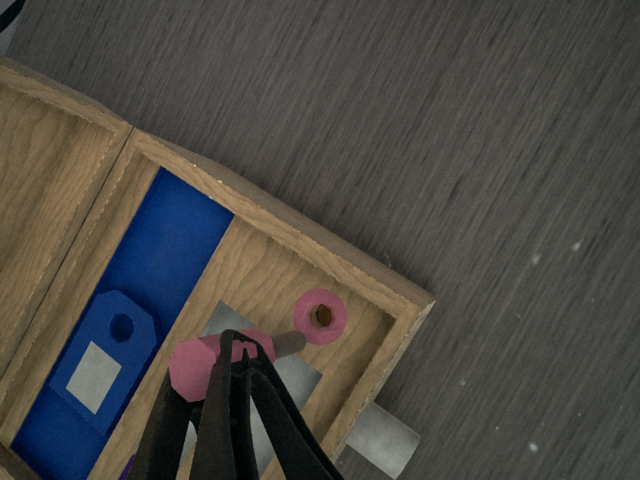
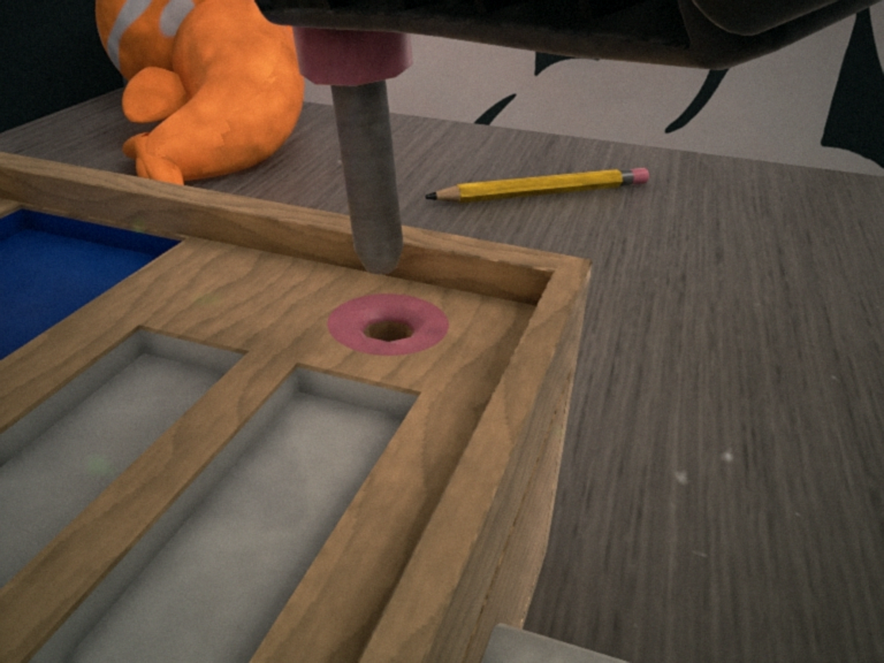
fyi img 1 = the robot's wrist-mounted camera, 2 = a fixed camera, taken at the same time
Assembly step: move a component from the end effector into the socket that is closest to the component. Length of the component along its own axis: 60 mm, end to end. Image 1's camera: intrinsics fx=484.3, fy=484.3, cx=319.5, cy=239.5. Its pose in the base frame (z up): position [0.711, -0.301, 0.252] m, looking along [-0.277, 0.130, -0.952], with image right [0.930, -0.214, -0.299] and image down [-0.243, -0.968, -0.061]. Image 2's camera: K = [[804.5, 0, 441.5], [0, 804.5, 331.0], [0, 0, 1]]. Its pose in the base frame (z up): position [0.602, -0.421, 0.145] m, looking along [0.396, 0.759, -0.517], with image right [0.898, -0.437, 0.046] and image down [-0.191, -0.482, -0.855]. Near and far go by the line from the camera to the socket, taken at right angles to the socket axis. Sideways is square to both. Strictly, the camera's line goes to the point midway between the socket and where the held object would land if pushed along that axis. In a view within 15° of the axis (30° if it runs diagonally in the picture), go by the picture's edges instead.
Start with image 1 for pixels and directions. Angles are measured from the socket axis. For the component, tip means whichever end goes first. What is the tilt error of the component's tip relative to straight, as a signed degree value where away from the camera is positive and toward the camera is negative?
-6°
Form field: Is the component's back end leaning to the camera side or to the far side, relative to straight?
The back end leans 6° to the far side.
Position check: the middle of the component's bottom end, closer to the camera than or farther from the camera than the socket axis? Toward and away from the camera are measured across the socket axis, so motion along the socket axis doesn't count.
farther
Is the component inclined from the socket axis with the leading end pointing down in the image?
yes
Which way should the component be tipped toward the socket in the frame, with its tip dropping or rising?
rising
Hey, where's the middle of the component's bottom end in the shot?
[300, 339]
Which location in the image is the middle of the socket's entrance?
[319, 316]
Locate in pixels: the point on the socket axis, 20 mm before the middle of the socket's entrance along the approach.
[302, 321]
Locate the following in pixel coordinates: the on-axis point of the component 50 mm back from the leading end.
[216, 363]
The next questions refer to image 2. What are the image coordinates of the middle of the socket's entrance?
[388, 322]
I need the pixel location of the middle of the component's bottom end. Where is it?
[381, 268]
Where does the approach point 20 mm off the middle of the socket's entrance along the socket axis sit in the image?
[389, 220]
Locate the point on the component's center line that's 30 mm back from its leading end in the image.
[358, 84]
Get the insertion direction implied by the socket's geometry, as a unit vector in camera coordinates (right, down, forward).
[-0.05, 0.86, 0.52]
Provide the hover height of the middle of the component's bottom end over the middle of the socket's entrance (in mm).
14.7 mm
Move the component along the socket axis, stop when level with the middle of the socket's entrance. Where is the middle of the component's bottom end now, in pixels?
[381, 344]
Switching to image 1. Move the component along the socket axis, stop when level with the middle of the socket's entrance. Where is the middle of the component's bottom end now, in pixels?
[313, 334]
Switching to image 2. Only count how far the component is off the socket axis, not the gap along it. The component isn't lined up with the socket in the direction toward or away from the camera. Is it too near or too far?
Too near
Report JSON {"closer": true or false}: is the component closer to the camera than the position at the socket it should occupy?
{"closer": true}
